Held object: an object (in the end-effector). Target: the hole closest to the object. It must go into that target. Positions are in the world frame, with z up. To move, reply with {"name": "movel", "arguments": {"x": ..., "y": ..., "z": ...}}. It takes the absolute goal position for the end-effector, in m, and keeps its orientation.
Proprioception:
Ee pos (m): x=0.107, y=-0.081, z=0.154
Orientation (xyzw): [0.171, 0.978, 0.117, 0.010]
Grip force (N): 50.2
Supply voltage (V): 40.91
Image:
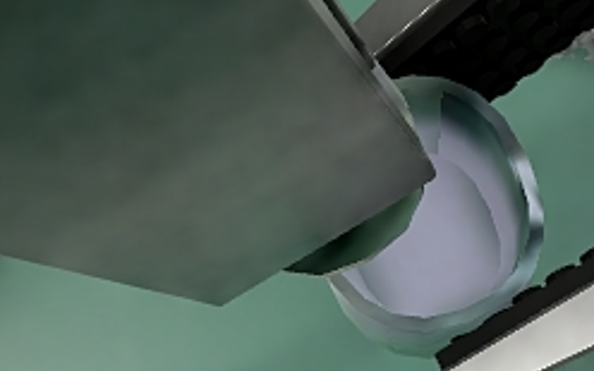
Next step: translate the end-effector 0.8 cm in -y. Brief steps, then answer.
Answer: Now at x=0.107, y=-0.081, z=0.154
Move by x=0.000, y=-0.008, z=0.000
x: 0.107 + 0.000 = 0.107
y: -0.081 - 0.008 = -0.089
z: 0.154 + 0.000 = 0.154
=> {"name": "movel", "arguments": {"x": 0.107, "y": -0.089, "z": 0.154}}
